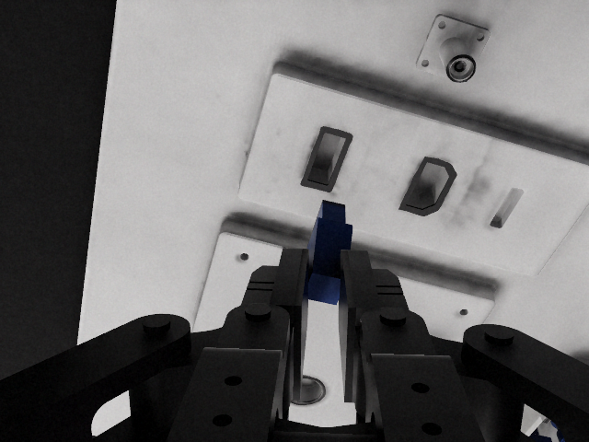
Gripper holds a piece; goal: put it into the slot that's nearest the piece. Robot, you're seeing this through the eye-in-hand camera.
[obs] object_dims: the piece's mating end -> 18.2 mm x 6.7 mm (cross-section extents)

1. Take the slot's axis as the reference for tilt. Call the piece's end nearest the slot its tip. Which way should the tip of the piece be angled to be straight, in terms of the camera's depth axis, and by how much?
Away from the camera, 3°
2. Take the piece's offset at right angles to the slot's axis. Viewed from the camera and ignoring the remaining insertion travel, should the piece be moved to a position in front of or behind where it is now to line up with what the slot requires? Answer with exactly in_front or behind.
in_front
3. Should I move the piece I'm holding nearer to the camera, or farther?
I should move it nearer.
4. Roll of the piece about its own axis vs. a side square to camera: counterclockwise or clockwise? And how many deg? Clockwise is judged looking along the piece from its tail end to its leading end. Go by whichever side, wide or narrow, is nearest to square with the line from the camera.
Clockwise, 14 degrees
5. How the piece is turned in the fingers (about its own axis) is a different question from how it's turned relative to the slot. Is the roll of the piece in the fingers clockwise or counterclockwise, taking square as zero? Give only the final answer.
Clockwise
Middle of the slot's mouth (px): [326, 159]
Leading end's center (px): [325, 226]
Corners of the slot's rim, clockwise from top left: [324, 132], [346, 138], [328, 186], [306, 180]
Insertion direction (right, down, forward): [0.04, -0.59, 0.81]
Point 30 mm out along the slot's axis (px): [326, 212]
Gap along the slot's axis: 32.9 mm
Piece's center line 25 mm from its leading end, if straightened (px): [325, 283]
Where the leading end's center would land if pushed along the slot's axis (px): [325, 167]
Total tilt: 3 degrees
